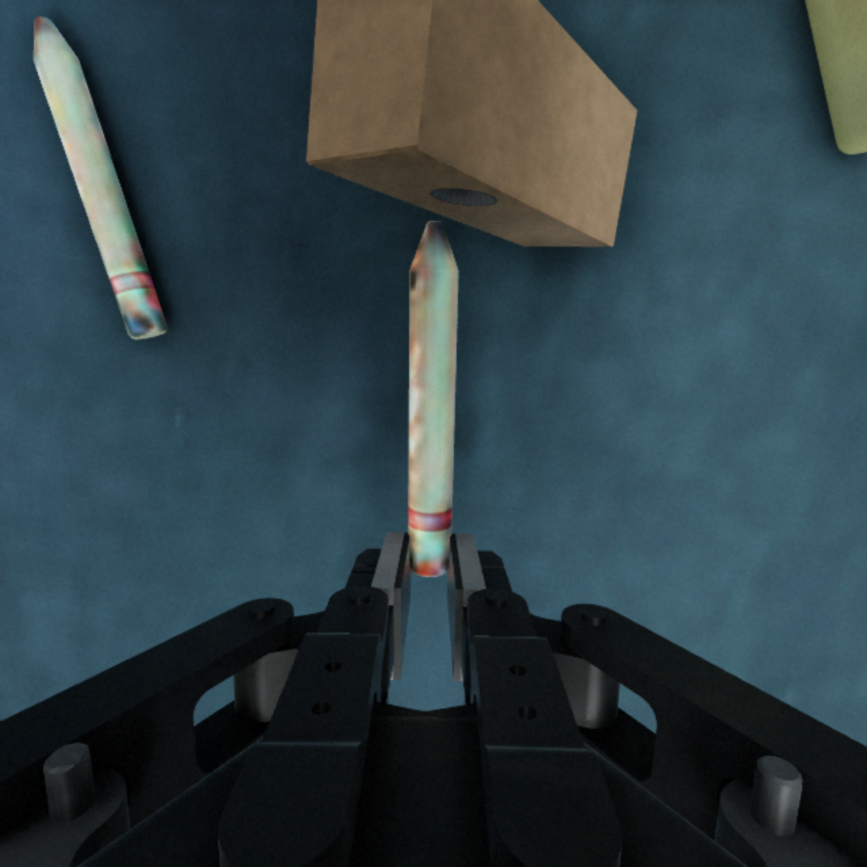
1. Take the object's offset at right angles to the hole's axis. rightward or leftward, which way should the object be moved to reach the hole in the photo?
rightward
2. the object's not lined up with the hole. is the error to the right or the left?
to the left
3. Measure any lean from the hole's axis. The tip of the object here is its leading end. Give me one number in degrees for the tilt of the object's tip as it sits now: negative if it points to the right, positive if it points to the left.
+6°
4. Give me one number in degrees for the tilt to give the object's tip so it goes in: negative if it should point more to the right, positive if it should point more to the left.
-6°
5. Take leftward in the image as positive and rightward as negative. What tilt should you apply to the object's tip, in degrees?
-6°
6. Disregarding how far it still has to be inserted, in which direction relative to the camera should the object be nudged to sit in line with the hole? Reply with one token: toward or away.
toward
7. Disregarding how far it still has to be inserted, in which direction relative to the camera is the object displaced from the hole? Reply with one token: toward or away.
away
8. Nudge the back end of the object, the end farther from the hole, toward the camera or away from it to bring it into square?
Toward the camera
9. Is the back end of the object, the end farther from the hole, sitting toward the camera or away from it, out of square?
Away from it
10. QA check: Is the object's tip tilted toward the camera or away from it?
The tip is tilted 3° toward the camera.
